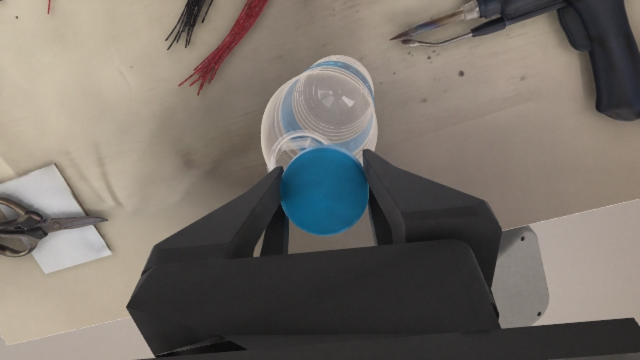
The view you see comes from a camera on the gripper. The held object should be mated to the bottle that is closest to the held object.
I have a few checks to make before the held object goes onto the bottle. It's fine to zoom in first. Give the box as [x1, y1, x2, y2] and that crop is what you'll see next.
[220, 130, 400, 310]
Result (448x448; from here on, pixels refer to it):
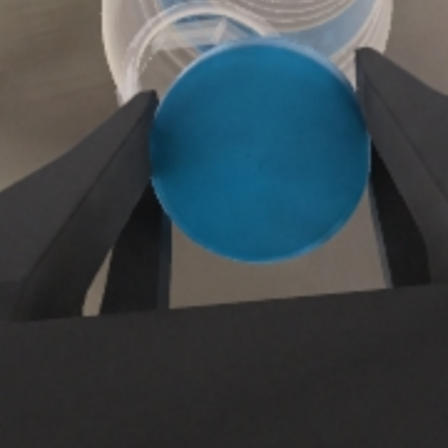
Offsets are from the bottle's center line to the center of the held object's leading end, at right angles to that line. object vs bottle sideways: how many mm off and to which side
11.2 mm, right
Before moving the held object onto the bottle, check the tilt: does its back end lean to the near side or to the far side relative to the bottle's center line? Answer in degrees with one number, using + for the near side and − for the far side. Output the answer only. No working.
12
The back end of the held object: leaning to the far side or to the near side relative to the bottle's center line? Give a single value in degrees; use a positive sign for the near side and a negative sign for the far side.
12
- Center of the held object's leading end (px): (262,140)
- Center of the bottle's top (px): (197,113)
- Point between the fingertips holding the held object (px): (259,103)
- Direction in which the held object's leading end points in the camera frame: [0.06, -0.17, 0.98]
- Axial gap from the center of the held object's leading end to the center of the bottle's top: 0.60 cm
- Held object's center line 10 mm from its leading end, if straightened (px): (255,165)
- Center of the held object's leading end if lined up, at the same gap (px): (191,126)
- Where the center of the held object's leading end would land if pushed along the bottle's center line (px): (266,126)
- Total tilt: 12°
